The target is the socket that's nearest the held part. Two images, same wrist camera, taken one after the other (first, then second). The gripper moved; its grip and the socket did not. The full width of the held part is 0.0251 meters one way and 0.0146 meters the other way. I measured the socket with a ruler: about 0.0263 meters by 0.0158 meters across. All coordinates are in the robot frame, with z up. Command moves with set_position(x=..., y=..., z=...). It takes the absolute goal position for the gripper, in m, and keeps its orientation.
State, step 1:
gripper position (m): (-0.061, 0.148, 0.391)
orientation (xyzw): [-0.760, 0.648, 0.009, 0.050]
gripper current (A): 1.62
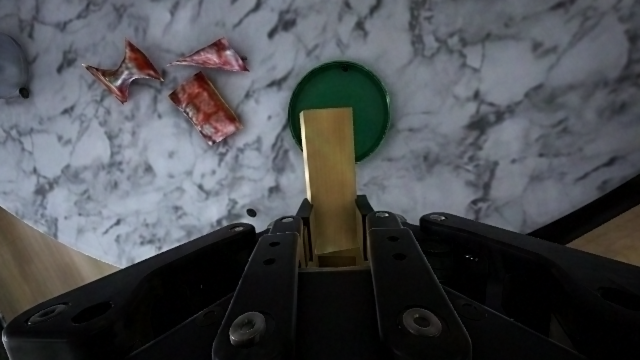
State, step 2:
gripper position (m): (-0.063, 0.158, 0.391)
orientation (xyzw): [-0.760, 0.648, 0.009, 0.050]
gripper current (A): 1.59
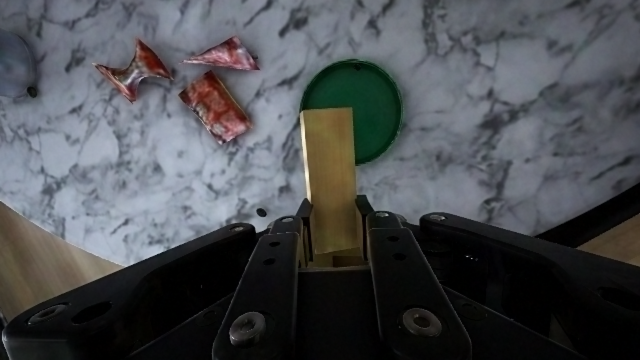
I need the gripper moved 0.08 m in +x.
set_position(x=0.017, y=0.158, z=0.391)
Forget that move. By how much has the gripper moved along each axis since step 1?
(-0.002, 0.010, 0.000)
